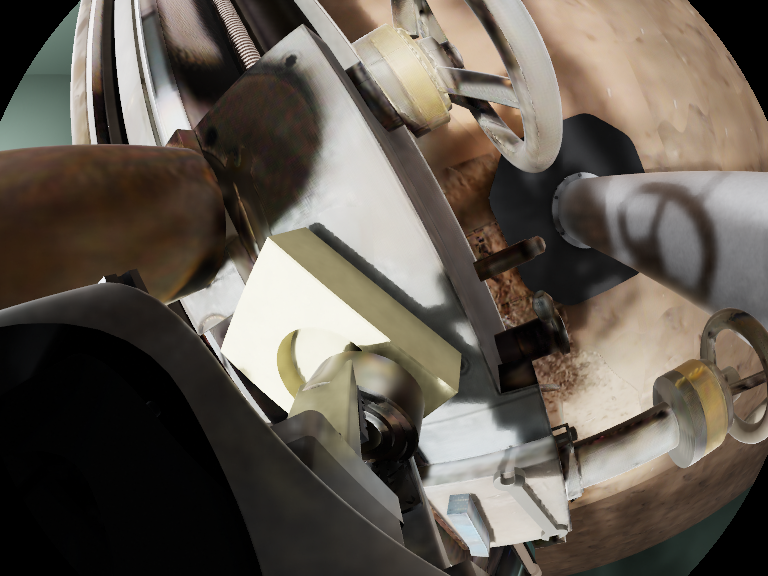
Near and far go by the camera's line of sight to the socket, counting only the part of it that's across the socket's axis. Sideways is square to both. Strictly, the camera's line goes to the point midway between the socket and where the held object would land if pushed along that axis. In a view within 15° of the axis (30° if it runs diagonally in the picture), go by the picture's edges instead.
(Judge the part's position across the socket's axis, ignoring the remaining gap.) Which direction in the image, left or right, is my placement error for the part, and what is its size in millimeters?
Right, 19.9 mm
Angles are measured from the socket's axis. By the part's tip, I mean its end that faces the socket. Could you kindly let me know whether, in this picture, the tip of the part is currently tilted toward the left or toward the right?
The tip is tilted toward the left.
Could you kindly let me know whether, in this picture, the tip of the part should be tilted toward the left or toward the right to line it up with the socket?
The tip should be tilted toward the right.
